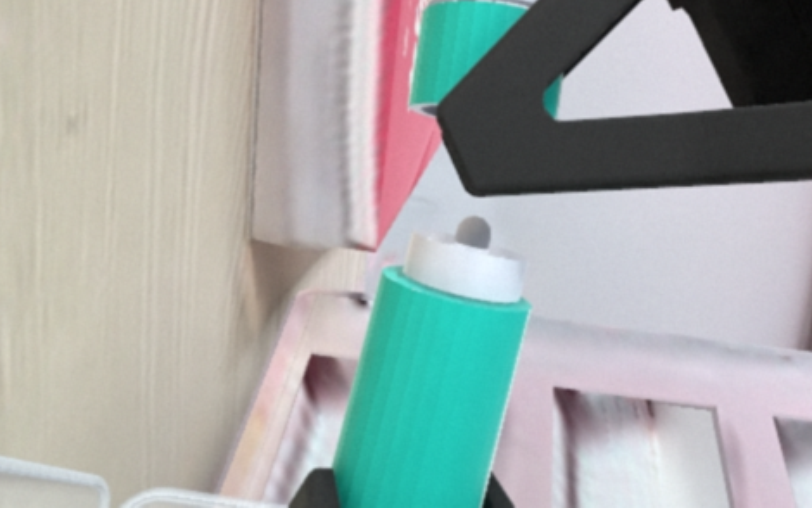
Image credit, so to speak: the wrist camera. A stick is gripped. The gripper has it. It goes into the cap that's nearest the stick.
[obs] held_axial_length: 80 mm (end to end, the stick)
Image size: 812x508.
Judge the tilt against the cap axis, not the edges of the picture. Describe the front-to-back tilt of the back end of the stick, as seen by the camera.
Leaning away from the camera
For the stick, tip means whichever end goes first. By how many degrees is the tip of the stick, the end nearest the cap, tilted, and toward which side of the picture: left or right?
6° to the right
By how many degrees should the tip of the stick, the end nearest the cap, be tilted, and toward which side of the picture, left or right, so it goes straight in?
6° to the left
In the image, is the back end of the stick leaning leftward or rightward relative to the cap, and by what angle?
Leftward, 6°
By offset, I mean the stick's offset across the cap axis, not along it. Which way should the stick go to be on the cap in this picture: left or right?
left
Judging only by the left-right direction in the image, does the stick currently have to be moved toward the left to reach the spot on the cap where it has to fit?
Yes
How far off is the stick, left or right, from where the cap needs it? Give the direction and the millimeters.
1.5 mm right
